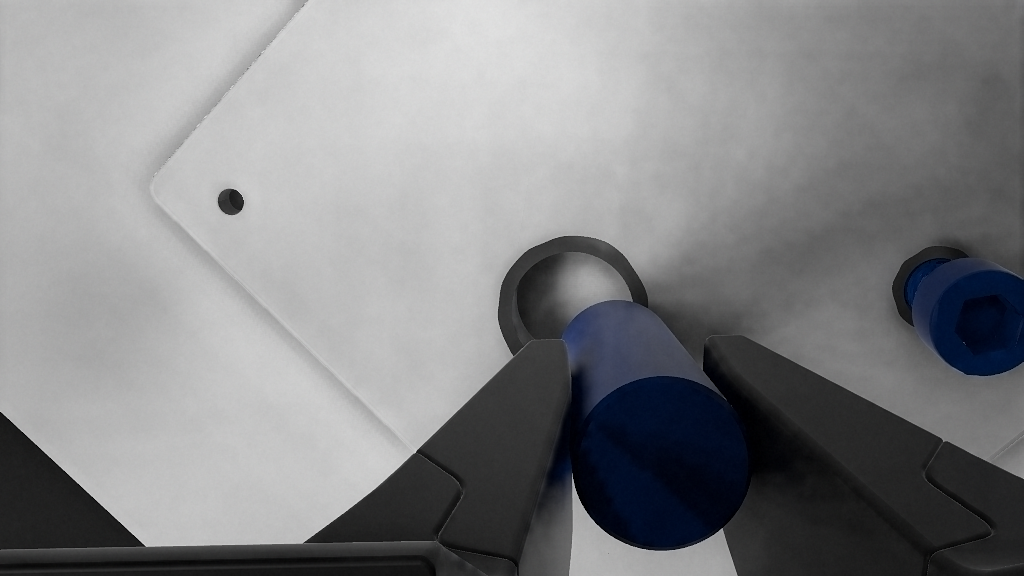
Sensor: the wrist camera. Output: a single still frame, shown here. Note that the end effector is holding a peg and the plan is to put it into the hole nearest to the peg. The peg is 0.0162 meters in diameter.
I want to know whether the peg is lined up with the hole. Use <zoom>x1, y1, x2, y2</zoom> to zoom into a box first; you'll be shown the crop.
<zoom>300, 56, 820, 576</zoom>
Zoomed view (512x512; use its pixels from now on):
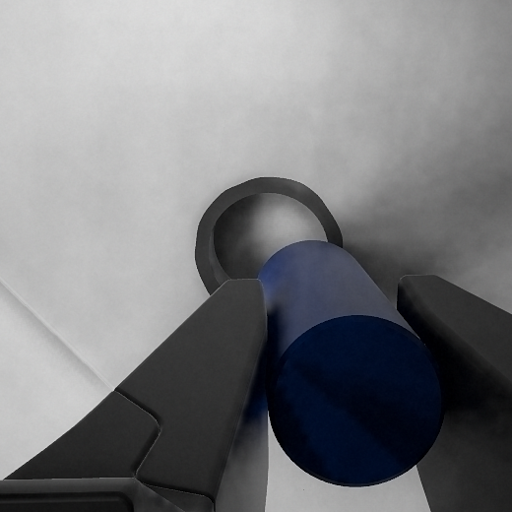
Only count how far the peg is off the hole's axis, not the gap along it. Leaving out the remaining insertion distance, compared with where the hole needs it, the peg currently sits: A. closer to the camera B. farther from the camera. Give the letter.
B
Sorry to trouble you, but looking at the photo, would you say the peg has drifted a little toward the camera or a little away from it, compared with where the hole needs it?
away
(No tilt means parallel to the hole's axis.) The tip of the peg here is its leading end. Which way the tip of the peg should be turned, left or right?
It should be turned to the right.
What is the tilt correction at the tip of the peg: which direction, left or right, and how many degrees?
Right, 5°
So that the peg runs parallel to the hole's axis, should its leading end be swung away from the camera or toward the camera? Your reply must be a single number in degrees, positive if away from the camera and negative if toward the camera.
-6
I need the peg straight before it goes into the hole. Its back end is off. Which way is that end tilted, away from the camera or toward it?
Toward the camera.
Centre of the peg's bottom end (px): (311, 296)
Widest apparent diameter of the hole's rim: 120 px
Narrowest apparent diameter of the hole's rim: 116 px
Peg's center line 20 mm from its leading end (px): (325, 329)
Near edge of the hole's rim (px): (273, 192)
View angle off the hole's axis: 14°
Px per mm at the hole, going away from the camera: 6.8
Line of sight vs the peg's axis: 12°
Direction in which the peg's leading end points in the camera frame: [0.02, -0.13, 0.99]
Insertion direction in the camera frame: [0.11, -0.22, 0.97]
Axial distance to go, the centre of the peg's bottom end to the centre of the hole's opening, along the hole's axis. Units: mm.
Can't tell exactly from nearly end-on: probably 0 to 13 mm. A side view would help.
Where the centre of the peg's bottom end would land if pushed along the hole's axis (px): (311, 291)
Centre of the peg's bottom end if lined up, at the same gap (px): (267, 256)
